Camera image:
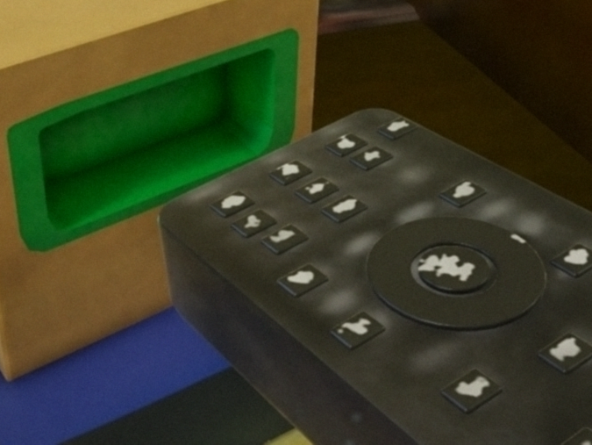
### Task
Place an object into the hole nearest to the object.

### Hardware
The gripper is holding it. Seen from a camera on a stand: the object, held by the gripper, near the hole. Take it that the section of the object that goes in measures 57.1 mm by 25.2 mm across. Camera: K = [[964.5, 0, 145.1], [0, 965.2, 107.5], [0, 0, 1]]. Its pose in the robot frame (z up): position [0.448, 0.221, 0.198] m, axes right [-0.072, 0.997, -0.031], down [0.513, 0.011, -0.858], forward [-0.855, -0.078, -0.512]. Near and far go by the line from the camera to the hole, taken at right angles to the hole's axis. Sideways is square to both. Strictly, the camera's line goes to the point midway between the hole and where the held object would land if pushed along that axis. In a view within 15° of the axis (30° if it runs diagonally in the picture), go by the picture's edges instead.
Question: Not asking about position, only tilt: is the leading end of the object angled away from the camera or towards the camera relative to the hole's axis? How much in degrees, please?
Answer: away, 3°

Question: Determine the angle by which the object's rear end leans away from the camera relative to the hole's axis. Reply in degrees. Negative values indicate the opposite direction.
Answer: -3

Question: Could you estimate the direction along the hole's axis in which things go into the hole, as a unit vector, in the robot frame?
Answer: [-0.81, -0.58, 0.00]

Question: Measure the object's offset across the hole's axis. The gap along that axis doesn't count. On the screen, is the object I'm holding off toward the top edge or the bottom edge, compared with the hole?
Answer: top

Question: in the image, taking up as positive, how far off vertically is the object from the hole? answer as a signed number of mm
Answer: +4.3 mm

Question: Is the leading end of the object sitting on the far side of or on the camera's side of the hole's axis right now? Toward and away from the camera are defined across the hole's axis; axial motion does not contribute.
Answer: far side

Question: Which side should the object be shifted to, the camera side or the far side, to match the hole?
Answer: The camera side, 3.6 mm.

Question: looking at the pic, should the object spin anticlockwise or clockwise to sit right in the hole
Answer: clockwise

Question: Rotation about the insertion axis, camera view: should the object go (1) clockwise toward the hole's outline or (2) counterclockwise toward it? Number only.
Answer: 1

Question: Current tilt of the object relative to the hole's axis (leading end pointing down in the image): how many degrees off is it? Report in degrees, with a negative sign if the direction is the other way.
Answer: 3

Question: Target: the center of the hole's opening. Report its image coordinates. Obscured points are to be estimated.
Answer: [165, 139]

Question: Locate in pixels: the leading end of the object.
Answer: [271, 199]

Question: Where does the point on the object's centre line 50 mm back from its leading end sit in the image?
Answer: [461, 333]

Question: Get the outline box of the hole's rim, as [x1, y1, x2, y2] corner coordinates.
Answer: [37, 45, 275, 237]

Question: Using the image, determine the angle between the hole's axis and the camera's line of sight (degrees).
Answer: 44°

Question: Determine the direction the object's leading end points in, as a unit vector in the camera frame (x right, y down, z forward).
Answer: [-0.52, -0.36, 0.78]

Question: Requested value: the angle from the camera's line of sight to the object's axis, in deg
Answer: 48°

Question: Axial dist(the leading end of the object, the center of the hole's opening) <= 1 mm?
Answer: no

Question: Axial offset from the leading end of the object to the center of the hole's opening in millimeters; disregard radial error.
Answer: 30.9 mm

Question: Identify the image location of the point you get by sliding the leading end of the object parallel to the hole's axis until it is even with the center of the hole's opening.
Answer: [187, 131]

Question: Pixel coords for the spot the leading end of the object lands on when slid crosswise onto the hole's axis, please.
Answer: [248, 208]

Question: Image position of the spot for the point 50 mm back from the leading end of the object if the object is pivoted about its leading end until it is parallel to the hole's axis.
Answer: [458, 350]
